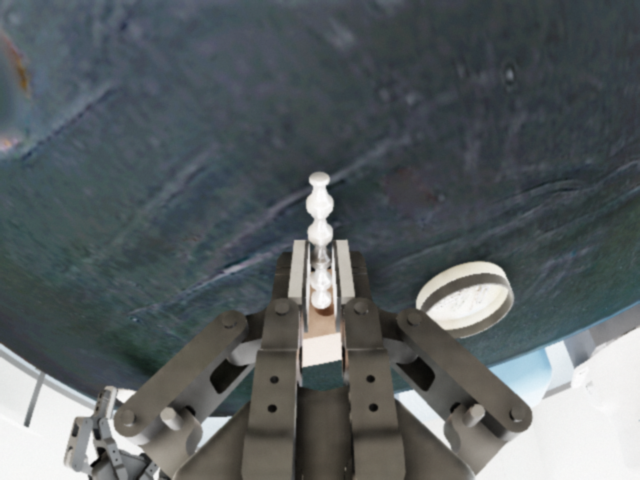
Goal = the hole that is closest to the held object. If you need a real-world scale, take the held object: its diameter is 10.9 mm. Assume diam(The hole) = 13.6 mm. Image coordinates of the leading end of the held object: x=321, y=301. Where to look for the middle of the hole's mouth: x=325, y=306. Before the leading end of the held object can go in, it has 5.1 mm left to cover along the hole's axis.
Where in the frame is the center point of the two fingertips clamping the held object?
x=321, y=265
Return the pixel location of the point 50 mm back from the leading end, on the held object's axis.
x=320, y=234
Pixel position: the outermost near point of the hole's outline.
x=325, y=316
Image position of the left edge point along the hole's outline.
x=313, y=305
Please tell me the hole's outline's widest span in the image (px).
24 px
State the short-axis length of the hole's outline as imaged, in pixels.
19 px
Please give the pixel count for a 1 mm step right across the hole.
1.8
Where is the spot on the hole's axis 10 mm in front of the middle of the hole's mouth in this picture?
x=326, y=295
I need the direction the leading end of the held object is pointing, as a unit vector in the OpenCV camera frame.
[0.01, 0.73, 0.69]
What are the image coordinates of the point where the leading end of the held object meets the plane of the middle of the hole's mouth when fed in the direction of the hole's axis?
x=321, y=306
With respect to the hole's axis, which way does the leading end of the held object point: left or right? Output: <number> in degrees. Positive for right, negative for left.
+1
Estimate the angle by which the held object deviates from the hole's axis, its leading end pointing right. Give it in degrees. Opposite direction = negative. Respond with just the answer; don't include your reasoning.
+1
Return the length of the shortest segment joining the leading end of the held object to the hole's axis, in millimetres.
2.7 mm
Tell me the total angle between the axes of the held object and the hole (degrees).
1°
